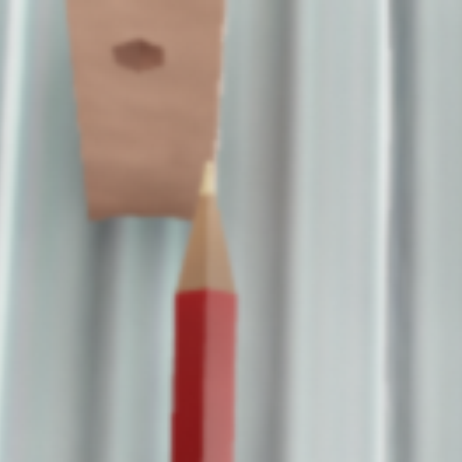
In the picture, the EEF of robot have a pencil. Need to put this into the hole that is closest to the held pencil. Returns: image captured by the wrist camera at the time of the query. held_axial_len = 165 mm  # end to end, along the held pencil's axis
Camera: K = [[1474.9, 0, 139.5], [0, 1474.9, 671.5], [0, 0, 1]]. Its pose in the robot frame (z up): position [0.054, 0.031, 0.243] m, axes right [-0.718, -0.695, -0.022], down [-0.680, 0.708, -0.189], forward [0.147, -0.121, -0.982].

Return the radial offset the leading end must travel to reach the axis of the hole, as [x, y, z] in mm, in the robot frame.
[6.6, 5.8, -0.3]

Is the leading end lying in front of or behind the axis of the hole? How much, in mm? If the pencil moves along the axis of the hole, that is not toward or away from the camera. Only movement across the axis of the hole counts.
In front, 0.5 mm

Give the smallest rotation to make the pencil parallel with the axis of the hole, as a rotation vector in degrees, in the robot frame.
[7, 6, -1]

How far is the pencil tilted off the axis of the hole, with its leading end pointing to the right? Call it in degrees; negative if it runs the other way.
-1

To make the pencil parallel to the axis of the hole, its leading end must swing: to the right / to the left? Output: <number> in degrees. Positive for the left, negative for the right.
-1

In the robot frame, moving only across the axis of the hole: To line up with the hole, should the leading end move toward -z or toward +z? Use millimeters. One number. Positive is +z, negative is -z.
-0.3

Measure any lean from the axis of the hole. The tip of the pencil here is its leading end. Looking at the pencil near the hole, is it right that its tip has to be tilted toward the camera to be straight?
No

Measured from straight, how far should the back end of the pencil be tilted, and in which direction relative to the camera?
9°, toward the camera
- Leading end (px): [208, 162]
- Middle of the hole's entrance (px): [138, 55]
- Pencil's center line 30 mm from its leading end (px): [202, 418]
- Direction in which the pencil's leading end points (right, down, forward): [0.02, -1.00, 0.03]
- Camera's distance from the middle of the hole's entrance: 18.9 cm
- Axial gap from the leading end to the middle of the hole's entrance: 13.6 mm
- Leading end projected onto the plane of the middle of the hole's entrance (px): [212, 56]
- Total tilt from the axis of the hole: 9°
